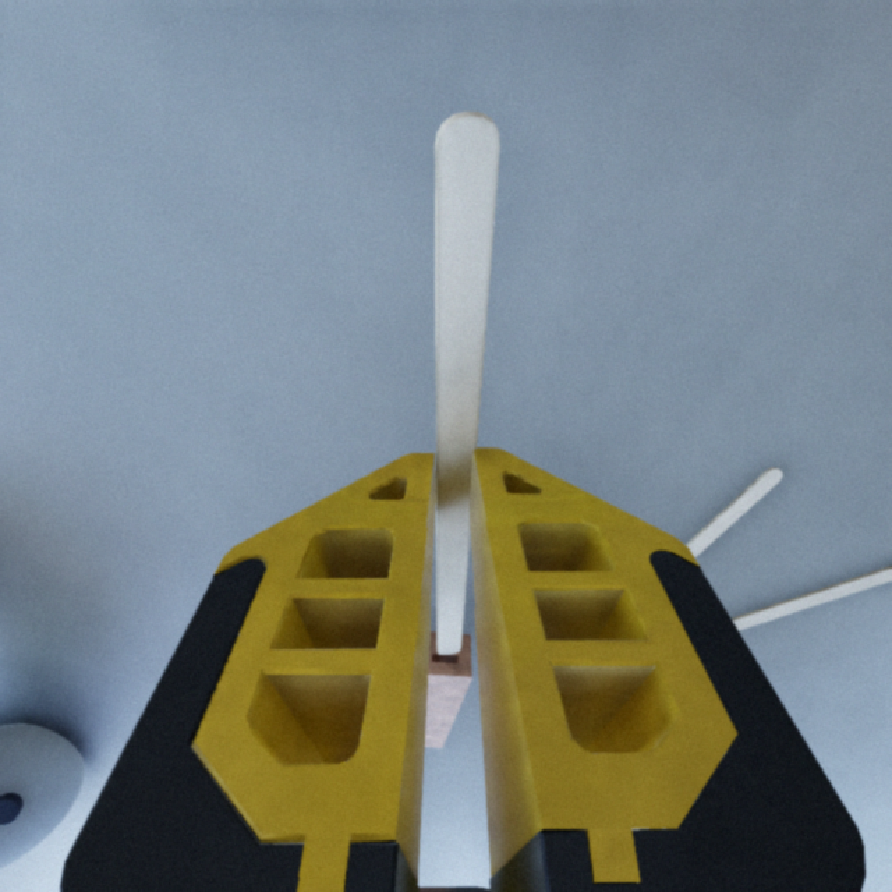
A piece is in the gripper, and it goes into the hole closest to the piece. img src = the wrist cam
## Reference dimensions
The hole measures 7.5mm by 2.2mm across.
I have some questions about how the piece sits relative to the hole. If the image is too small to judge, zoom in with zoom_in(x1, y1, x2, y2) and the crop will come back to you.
zoom_in(370, 560, 510, 700)
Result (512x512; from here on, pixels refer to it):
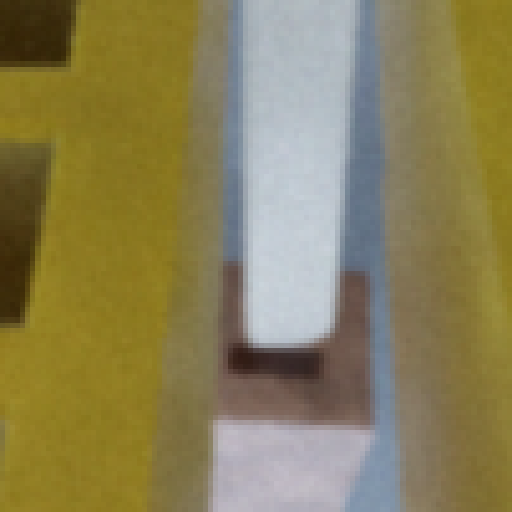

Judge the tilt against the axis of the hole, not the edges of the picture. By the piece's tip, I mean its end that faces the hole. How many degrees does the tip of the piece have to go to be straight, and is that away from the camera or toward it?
8°, toward the camera

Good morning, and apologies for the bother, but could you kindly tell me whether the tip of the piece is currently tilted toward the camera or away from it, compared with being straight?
Away

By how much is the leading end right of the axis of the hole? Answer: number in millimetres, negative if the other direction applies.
0.4

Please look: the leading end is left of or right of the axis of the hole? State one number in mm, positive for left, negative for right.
-0.4

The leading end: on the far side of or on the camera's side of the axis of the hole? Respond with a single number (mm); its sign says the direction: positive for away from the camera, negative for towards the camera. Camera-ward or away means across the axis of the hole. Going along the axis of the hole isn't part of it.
-0.2

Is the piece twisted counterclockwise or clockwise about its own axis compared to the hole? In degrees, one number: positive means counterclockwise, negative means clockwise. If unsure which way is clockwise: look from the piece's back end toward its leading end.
9

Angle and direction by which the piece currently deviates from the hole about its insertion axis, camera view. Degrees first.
9° counterclockwise

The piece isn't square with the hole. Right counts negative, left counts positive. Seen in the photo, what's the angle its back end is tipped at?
6°

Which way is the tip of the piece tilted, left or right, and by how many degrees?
Right, 6 degrees

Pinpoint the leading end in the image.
(289, 340)

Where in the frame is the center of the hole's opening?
(277, 361)

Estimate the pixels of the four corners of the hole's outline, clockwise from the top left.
(228, 344), (325, 351), (325, 379), (228, 372)

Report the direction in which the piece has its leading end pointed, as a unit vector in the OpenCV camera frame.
[-0.01, 0.63, 0.78]

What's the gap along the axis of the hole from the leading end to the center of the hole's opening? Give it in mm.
4.2 mm

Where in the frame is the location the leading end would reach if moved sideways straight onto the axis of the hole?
(286, 335)
